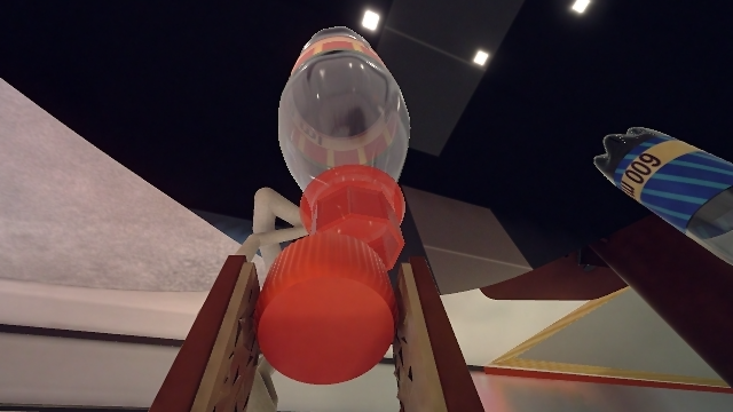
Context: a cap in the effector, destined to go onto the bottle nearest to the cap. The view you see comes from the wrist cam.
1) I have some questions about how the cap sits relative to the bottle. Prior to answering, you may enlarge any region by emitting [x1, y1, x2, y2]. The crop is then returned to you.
[180, 142, 450, 412]
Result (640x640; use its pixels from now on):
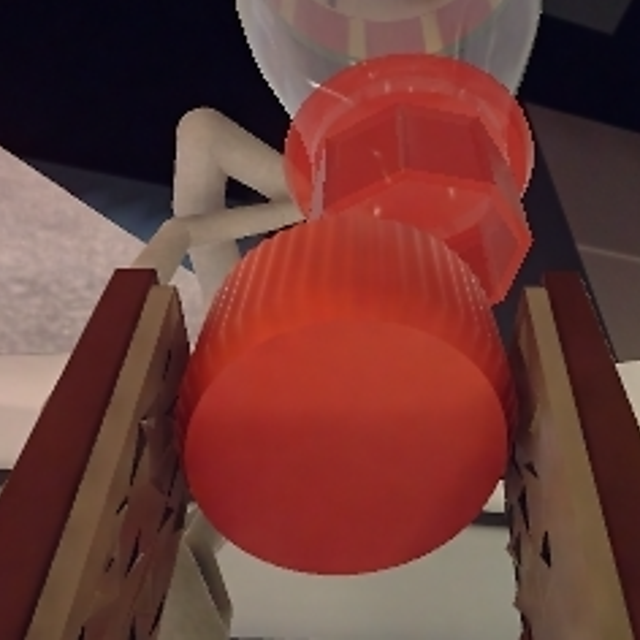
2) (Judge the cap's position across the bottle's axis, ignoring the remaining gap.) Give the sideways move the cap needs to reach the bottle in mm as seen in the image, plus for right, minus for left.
+8 mm
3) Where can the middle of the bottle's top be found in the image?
(419, 257)
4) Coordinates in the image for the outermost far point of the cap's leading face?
(360, 458)
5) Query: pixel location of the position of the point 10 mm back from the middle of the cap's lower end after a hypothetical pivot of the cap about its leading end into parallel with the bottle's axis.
(351, 430)
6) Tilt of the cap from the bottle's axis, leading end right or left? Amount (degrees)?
1° left
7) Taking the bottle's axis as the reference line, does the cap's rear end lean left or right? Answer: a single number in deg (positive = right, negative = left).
+1
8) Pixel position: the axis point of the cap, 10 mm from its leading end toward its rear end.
(351, 408)
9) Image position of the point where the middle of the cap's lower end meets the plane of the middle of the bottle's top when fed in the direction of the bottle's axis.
(352, 297)
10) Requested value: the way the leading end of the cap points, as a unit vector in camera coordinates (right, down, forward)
[-0.11, -0.33, 0.94]
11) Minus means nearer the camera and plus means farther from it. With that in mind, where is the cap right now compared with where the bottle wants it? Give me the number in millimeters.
+6 mm
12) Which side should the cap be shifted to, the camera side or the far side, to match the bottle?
The camera side, 6 mm.
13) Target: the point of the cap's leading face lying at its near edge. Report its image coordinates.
(342, 214)
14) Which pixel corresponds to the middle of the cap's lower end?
(352, 344)
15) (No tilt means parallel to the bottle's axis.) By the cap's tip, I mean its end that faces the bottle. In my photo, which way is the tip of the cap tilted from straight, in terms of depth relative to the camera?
Away from the camera
